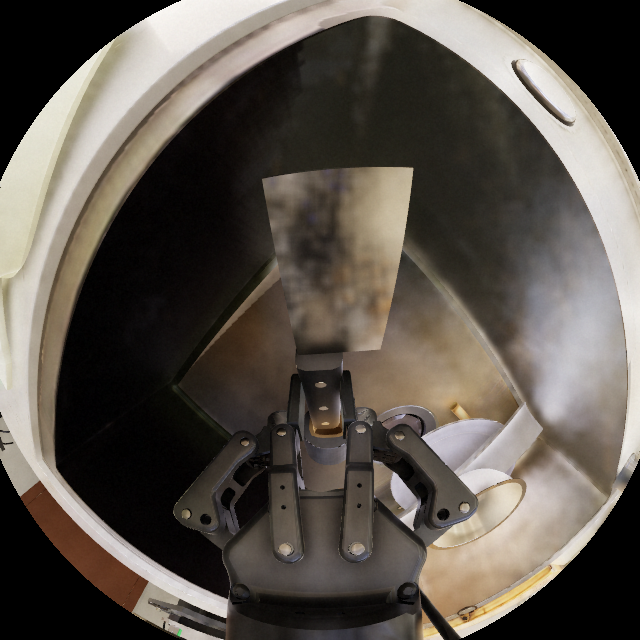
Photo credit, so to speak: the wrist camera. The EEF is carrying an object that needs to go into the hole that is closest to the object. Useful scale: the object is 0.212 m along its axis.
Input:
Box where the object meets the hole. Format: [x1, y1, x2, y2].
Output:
[250, 350, 390, 490]
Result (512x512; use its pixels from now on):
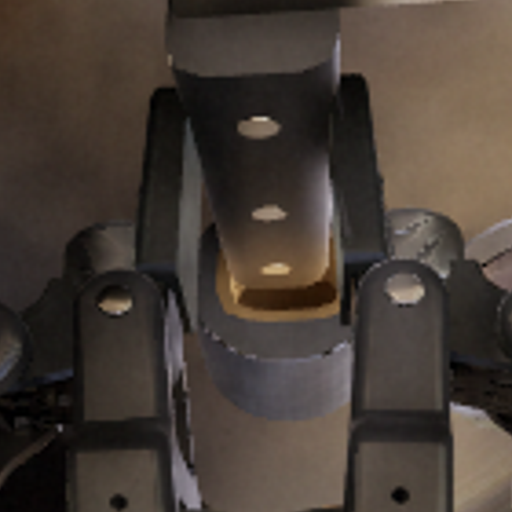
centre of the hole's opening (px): (286, 272)
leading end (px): (277, 252)
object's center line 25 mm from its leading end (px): (273, 221)
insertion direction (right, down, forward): [0.06, 0.82, 0.57]
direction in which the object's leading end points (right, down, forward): [0.06, 0.66, 0.75]
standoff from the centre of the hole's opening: 4.6 mm
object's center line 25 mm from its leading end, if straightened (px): (273, 199)
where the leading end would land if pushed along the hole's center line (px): (278, 261)

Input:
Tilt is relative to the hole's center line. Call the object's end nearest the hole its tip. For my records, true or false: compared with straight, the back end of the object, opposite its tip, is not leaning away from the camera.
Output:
True

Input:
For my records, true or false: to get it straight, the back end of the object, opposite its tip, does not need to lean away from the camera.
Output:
False

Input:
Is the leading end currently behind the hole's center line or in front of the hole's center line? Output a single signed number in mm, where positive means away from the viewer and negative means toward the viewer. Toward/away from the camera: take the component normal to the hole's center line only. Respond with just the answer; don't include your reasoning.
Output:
3.8

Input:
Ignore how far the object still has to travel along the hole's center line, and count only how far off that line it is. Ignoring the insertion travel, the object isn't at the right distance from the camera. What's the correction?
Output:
Bring it closer to the camera.

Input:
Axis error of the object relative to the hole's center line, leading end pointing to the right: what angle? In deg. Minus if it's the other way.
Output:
1
